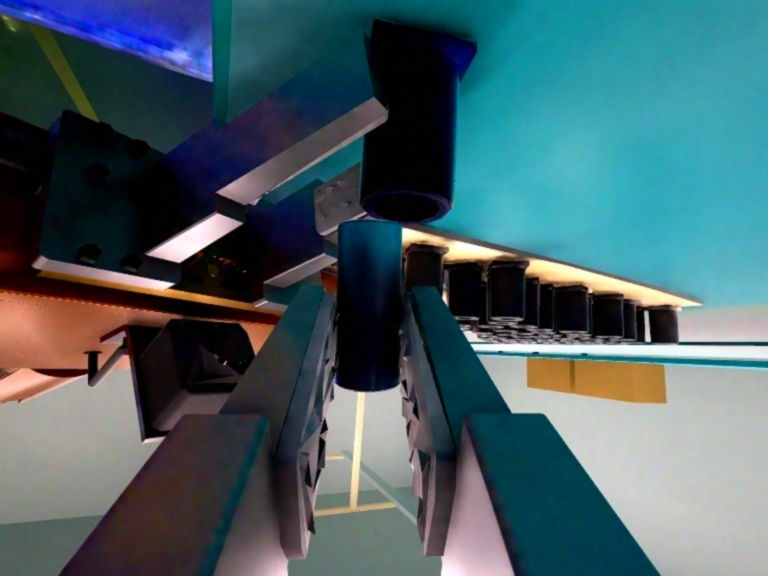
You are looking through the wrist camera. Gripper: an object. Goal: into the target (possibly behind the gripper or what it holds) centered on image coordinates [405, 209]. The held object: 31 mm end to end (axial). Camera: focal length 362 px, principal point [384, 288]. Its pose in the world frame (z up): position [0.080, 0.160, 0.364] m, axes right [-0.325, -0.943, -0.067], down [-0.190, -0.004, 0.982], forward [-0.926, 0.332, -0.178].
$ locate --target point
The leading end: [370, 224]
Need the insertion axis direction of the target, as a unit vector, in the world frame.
[0.00, 0.00, -1.00]

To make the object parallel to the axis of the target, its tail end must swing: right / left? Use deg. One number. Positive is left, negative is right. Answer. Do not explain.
3

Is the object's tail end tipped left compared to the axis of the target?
No

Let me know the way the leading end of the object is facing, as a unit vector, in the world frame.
[0.18, -0.01, -0.98]

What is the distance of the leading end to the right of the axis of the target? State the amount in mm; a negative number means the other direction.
-6.7

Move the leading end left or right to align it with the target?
Right

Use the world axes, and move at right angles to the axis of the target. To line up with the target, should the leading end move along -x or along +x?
-x

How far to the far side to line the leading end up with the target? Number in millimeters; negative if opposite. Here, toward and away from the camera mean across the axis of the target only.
1.8

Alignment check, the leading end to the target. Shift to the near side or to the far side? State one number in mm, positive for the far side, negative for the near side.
1.8

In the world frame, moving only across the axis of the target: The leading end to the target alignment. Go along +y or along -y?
-y

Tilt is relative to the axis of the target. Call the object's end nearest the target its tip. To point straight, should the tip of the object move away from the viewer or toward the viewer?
away

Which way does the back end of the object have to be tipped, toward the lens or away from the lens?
Toward the lens

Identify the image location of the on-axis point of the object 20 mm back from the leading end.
[368, 327]

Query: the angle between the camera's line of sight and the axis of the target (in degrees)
67

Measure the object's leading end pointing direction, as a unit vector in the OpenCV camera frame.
[0.01, -1.00, 0.00]

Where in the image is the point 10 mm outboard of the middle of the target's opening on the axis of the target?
[402, 256]

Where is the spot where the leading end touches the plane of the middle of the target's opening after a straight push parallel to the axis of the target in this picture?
[371, 203]

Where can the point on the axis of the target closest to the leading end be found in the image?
[404, 230]
